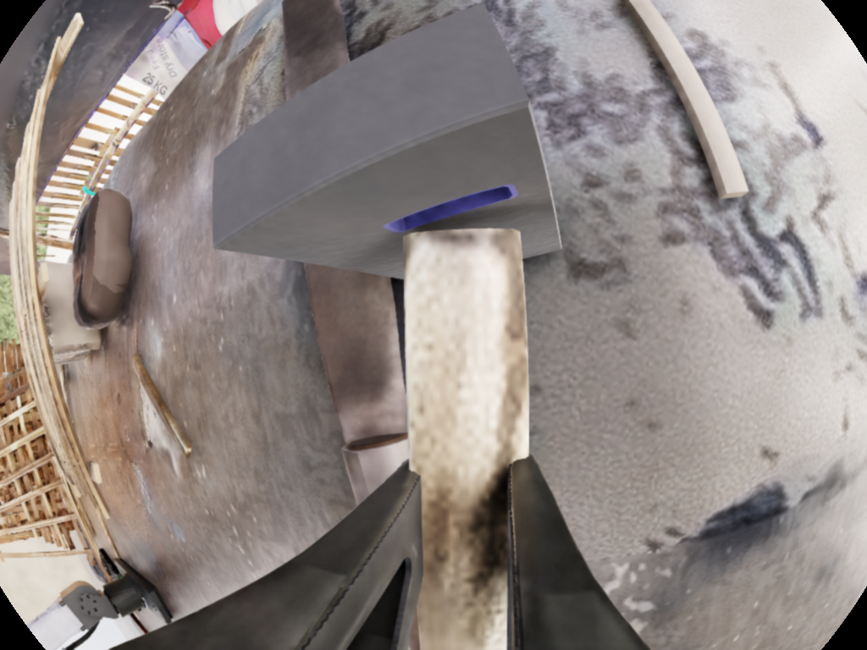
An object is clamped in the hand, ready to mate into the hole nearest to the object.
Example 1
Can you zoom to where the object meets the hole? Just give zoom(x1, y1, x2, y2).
zoom(270, 150, 770, 650)
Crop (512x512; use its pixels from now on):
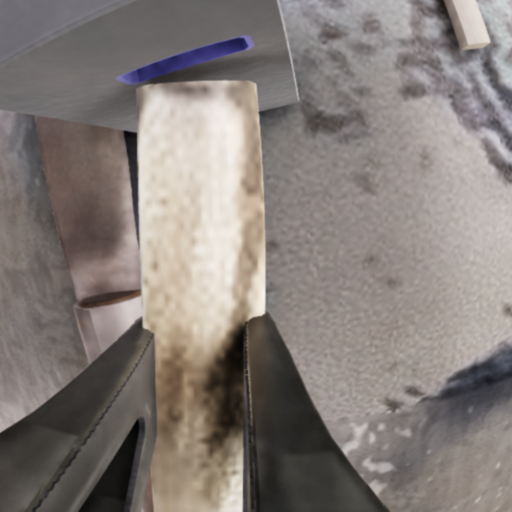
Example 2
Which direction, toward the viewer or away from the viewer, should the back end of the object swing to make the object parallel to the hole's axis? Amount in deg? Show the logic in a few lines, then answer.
If it were straight, the object would be seen about 74° from end-on
It's seen about 71° from end-on
Its back end leans 74 - 71 = 3° toward the viewer, so its leading end points away from the viewer
Answer: away, 3°
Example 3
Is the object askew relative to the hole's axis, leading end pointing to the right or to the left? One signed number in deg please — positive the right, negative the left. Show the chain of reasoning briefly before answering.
Leading end at (196, 86)
50 mm back along its center line: (203, 353)
If it were straight, that would be at (245, 343)
The difference has a component of 41.6 px to the left
At about 5.27 px/mm, that's 41.6 / 5.27 = 7.9 mm
Its back end leans asin(7.9 / 50) = 9° that way, so its leading end points to the right
Answer: 9
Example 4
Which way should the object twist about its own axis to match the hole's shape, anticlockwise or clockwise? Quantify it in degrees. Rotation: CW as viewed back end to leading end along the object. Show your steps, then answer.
Across its leading end, its midline runs from (138, 89) to (254, 85)
Matched to the hole, that would run from (143, 95) to (254, 78)
So it's rolled about 18° clockwise
Answer: anticlockwise, 18°
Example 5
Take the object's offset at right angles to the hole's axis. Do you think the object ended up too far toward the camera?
No
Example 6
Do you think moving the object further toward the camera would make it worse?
No
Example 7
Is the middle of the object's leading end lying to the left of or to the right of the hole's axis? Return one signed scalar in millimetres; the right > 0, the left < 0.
1.3
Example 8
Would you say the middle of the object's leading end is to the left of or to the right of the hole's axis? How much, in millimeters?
right, 1.3 mm
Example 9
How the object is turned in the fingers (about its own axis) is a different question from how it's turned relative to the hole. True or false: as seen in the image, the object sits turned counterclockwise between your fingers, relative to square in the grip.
False
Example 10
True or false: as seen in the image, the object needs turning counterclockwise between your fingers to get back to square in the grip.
True
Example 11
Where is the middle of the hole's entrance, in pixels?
(183, 60)
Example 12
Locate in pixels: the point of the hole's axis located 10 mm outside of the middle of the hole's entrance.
(195, 114)
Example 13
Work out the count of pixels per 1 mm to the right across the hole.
5.7
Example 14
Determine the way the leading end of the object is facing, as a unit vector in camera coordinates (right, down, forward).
[-0.03, -1.00, 0.08]
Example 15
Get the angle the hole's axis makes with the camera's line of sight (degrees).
69°
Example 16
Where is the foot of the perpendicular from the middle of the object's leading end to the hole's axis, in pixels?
(187, 79)
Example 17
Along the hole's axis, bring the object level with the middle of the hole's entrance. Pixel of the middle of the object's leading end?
(192, 69)
